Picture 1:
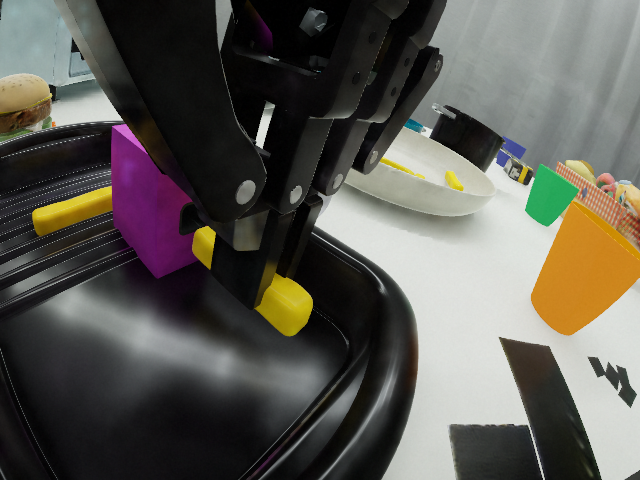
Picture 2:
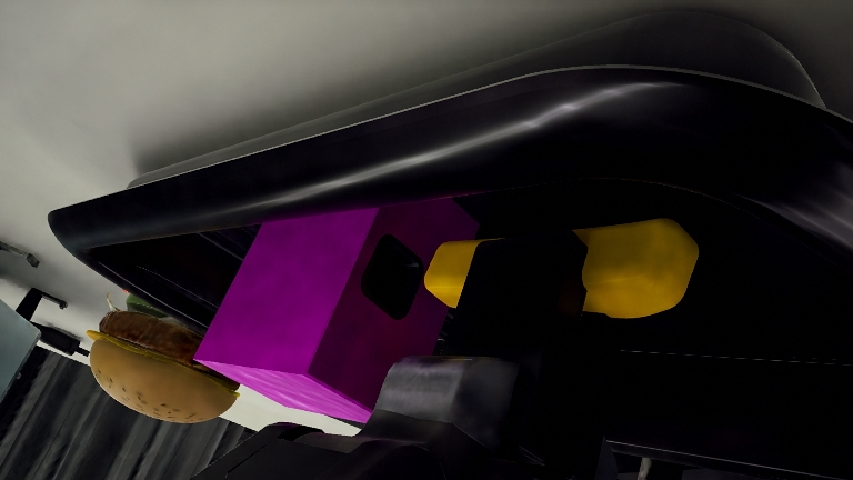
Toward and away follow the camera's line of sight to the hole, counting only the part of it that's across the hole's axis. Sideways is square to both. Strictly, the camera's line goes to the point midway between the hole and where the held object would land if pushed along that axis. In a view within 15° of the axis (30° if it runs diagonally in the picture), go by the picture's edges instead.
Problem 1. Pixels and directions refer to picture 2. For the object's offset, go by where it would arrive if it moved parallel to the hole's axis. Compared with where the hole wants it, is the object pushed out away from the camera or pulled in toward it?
Pushed out
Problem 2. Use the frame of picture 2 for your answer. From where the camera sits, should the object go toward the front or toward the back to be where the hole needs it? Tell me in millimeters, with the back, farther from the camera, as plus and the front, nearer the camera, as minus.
-4.2 mm
